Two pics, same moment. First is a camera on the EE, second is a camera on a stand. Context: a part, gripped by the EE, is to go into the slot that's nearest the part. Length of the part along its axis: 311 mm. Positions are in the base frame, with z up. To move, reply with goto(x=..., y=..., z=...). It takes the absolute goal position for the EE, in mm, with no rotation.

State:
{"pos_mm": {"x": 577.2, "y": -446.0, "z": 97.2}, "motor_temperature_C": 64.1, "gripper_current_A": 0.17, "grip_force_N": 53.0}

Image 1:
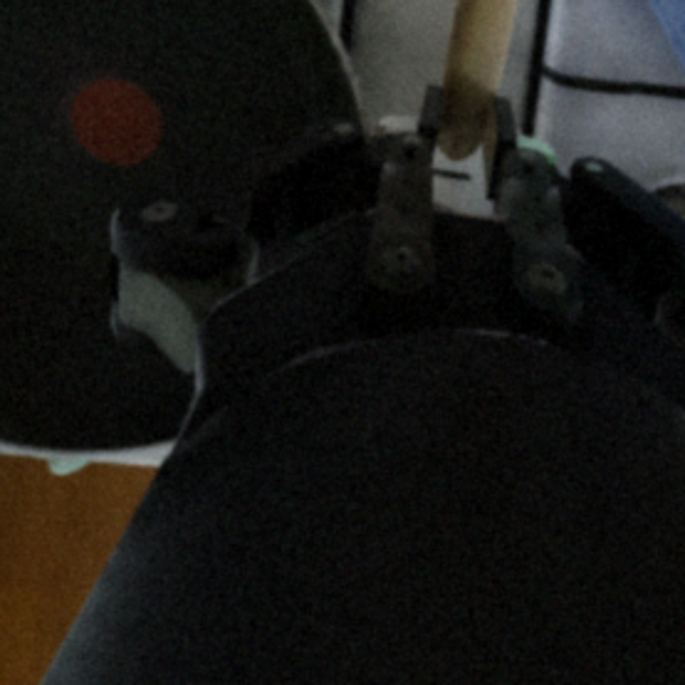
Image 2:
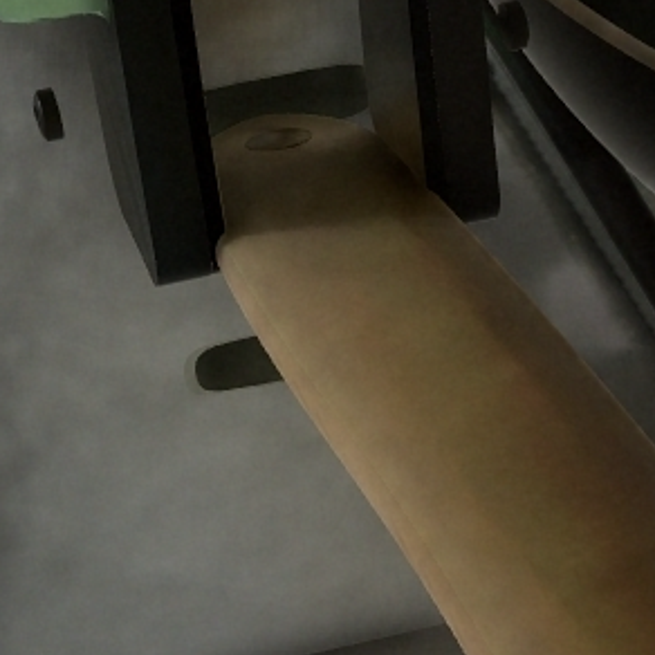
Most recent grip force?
53.0 N
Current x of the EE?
577.2
